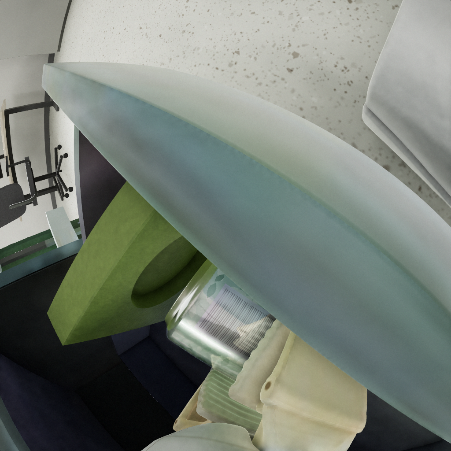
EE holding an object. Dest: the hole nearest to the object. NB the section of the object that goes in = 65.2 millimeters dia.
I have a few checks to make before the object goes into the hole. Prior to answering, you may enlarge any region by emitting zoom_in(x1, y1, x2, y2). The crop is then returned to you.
zoom_in(60, 200, 260, 400)
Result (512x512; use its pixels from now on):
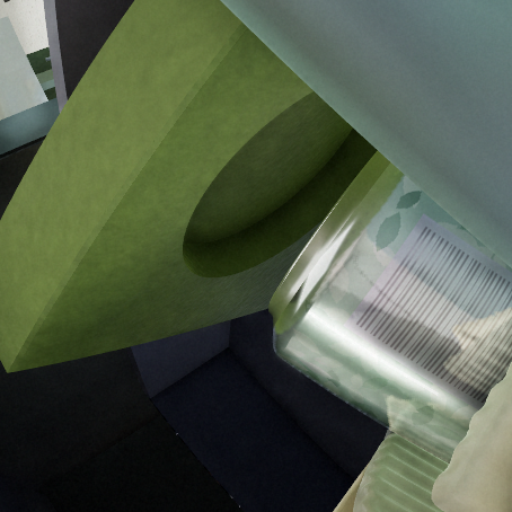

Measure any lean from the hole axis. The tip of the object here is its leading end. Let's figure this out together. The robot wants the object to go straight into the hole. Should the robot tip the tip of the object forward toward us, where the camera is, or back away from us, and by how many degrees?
Back away from us, 13 degrees.

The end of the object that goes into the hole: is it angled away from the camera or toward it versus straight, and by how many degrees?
Toward the camera, 13°

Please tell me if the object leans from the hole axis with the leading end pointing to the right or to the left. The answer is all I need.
left

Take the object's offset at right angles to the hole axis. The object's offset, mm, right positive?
-0.9 mm

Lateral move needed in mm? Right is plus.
0.9 mm
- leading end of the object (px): (332, 221)
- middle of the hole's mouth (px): (301, 182)
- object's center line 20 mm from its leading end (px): (404, 271)
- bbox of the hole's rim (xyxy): [182, 70, 402, 277]
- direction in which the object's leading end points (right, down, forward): [-0.82, -0.57, 0.09]
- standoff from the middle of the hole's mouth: 11.9 mm
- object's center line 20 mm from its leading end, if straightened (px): (393, 283)
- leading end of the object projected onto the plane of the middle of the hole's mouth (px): (299, 186)
